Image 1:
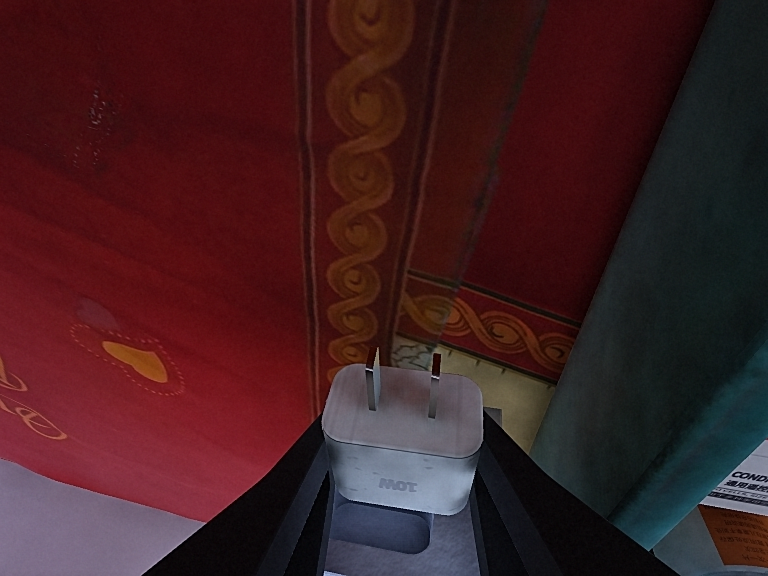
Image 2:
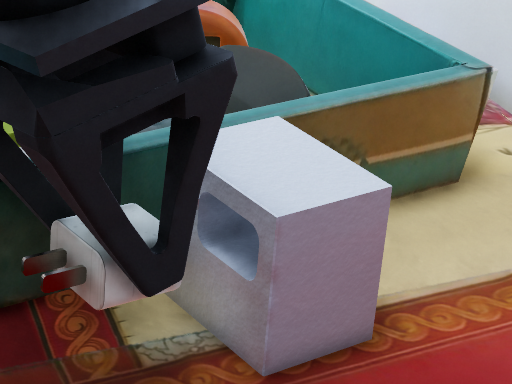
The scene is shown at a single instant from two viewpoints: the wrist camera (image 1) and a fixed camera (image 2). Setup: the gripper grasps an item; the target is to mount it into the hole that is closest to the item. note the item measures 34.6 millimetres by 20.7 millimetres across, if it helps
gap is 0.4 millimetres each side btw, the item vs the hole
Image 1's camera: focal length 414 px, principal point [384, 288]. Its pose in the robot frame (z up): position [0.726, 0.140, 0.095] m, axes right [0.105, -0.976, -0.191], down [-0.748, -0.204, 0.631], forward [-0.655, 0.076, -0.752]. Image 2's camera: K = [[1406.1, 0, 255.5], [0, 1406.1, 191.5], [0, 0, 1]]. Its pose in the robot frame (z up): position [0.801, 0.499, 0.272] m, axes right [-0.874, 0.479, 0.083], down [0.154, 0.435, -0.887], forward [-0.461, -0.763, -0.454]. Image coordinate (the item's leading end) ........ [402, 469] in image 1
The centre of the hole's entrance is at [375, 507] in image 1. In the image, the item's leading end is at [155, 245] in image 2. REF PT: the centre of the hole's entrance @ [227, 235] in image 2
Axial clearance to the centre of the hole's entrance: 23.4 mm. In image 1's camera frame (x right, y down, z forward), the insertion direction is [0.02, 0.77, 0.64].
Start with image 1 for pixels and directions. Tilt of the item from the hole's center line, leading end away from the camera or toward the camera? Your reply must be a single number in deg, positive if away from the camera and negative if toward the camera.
+1
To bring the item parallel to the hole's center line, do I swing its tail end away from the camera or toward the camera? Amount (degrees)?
away, 1 degree
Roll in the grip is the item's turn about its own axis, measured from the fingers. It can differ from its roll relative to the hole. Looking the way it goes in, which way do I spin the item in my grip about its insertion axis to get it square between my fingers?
Counterclockwise
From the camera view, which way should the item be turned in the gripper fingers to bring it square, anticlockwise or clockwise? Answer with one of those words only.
anticlockwise
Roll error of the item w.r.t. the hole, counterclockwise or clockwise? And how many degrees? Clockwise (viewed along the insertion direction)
counterclockwise, 1 degree
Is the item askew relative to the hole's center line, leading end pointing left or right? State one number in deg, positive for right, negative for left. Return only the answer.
+1
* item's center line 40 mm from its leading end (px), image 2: [49, 271]
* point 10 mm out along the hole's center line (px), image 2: [202, 242]
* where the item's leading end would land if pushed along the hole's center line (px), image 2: [213, 229]
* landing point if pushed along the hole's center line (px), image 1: [402, 506]
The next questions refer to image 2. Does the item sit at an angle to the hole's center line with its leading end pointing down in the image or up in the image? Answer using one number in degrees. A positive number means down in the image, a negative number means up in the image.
+1
